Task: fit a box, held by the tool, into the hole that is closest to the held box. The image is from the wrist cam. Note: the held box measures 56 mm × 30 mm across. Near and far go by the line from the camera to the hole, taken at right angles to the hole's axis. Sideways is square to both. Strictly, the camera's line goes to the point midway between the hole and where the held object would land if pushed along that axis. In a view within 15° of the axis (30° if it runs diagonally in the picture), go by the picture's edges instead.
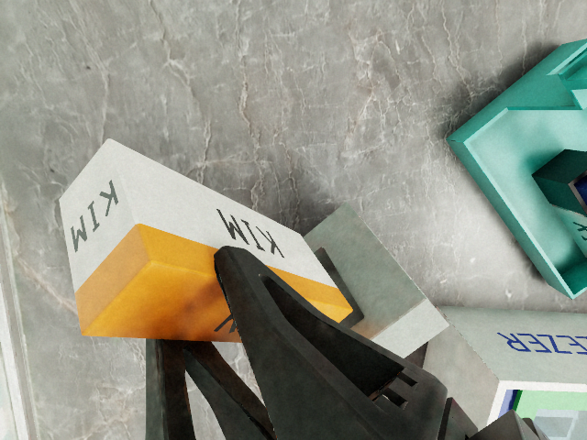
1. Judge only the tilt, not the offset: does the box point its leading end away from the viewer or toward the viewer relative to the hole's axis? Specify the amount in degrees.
15 degrees away
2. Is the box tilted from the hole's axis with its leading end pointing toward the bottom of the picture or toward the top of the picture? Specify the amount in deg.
11 degrees up
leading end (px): (305, 286)
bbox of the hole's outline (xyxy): [281, 245, 365, 357]
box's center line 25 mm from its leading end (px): (279, 279)
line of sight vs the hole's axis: 43 degrees
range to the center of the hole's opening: 21.4 cm
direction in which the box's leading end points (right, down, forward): [0.54, 0.29, 0.79]
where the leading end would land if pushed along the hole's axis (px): (317, 296)
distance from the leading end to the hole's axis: 0.4 mm
